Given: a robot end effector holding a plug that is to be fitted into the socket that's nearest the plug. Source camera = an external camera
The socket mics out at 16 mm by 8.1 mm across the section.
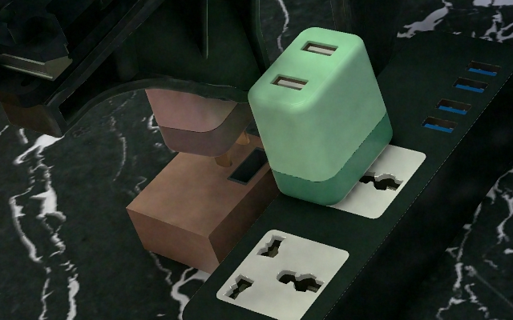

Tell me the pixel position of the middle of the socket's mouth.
[251, 165]

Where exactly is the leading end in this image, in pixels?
[234, 154]

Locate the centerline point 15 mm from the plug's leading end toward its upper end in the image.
[222, 123]

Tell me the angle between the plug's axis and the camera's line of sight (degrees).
53

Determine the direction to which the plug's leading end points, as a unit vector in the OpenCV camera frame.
[0.27, 0.75, 0.60]

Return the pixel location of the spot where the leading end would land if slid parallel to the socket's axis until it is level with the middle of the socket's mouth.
[236, 160]

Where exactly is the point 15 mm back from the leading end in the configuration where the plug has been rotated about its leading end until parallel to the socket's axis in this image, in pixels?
[222, 124]

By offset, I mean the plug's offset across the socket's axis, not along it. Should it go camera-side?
Yes.

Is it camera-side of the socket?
No.

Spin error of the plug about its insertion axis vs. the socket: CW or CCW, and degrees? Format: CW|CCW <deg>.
CCW 8

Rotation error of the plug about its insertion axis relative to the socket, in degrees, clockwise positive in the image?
-8

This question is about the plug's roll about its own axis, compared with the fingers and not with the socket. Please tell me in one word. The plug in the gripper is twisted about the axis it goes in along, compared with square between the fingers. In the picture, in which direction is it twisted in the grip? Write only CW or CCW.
CCW

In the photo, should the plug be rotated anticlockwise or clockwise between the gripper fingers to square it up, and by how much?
It should be rotated 6° clockwise between the fingers.

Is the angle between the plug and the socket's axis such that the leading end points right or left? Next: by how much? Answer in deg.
1° left

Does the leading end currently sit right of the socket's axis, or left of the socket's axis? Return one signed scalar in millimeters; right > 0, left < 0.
-4.4

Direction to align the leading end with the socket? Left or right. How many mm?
4.4 mm right

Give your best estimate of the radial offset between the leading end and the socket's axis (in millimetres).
7.3
